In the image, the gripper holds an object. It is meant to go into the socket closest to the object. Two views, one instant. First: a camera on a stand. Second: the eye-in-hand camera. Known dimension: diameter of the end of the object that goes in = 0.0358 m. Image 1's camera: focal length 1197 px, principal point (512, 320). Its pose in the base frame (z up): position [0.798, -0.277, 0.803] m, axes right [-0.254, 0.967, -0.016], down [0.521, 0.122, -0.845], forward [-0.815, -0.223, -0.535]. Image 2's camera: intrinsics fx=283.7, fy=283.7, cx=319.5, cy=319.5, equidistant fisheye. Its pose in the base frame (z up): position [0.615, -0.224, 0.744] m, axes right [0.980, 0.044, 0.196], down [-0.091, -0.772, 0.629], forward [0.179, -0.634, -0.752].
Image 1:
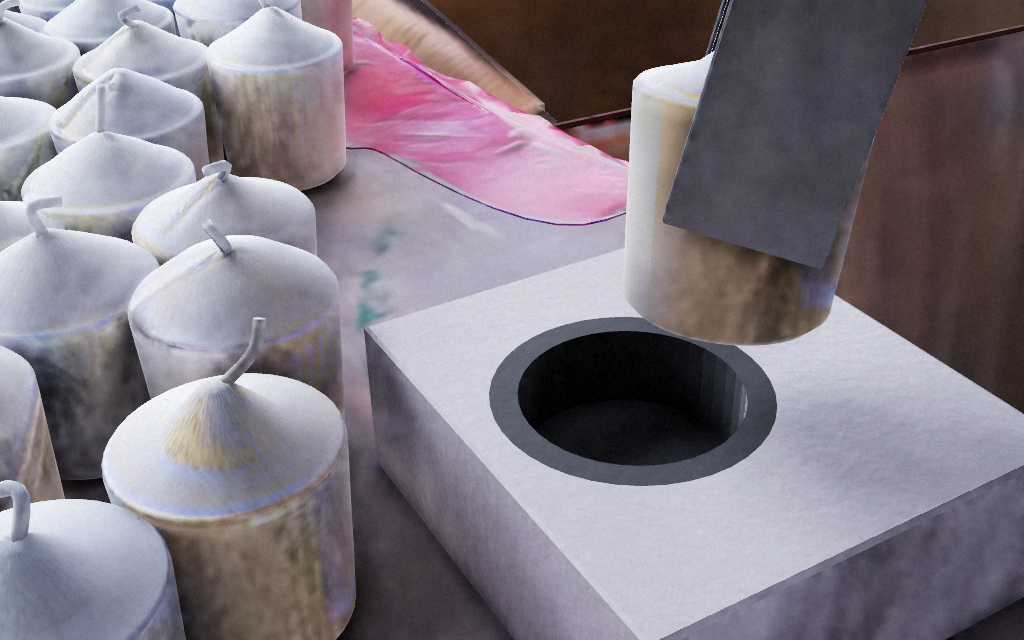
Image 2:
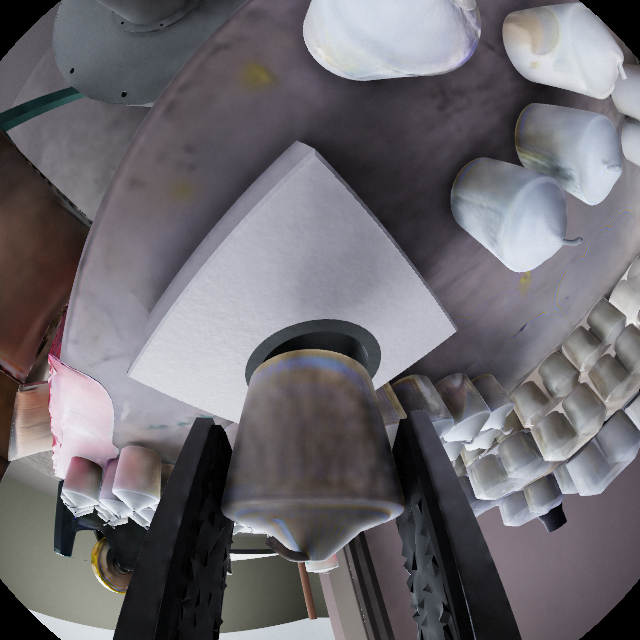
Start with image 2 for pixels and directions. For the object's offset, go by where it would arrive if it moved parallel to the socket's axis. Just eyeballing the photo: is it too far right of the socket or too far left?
It's too far left.

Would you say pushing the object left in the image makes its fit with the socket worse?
Yes

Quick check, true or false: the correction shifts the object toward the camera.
False

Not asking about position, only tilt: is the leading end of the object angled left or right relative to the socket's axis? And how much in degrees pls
Right, 9°

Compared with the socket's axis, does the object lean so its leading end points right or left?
Right

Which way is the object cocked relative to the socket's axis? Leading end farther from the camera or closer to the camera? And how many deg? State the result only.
Farther, 3°

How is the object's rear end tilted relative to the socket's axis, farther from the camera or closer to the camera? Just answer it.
Closer

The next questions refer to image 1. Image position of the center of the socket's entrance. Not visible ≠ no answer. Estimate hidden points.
(631, 392)

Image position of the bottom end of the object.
(723, 308)

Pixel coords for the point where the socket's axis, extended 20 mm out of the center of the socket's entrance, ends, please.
(636, 294)

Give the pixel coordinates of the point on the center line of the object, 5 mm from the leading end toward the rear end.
(727, 280)

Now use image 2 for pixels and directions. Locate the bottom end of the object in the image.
(311, 387)

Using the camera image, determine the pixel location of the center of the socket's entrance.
(315, 373)

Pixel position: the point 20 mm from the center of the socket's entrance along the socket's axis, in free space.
(326, 420)

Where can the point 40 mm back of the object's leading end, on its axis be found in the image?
(313, 533)

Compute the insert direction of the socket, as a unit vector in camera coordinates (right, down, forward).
[-0.20, -0.63, 0.75]

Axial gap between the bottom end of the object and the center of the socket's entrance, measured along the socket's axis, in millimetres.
16.5 mm

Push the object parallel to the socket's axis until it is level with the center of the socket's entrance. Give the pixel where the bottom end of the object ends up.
(302, 346)

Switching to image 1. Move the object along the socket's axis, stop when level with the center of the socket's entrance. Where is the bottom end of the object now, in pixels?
(716, 388)

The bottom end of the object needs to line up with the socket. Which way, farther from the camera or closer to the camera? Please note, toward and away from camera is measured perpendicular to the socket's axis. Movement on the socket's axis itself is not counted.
Closer

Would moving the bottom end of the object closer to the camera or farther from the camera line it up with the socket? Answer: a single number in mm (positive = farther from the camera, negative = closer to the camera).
-3.3
